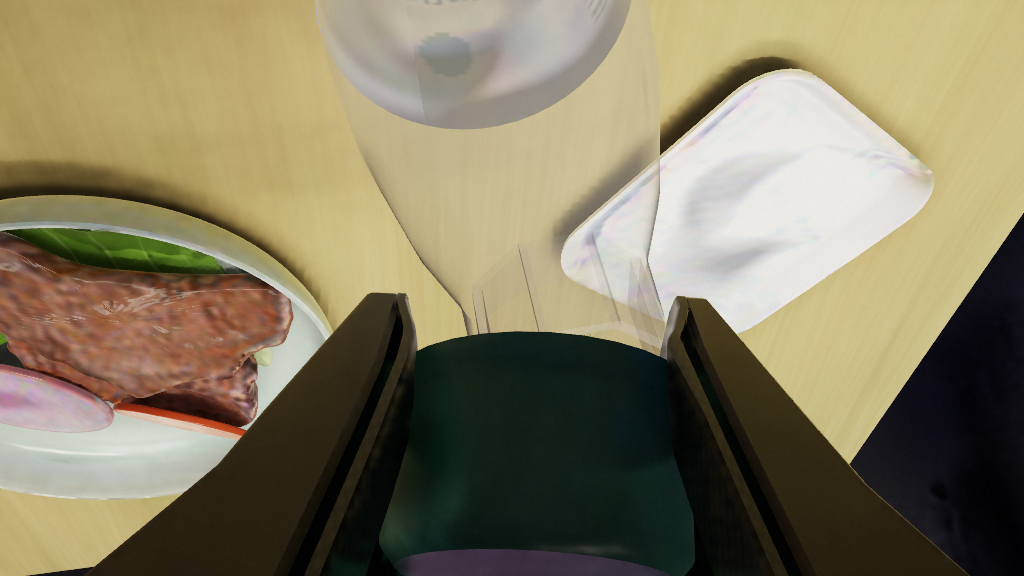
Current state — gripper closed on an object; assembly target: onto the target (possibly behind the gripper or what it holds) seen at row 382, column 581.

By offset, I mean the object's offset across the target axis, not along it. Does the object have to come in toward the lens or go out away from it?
out

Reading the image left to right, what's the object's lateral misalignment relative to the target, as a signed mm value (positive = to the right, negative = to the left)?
-4.7 mm

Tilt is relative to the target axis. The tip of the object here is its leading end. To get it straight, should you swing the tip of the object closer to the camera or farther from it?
farther

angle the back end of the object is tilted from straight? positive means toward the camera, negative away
-10.4°

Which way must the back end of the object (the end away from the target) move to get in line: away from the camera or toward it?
Toward it

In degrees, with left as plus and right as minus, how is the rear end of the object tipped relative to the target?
+15.1°

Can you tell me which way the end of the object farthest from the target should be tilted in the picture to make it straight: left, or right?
Right

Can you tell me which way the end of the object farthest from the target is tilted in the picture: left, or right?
Left
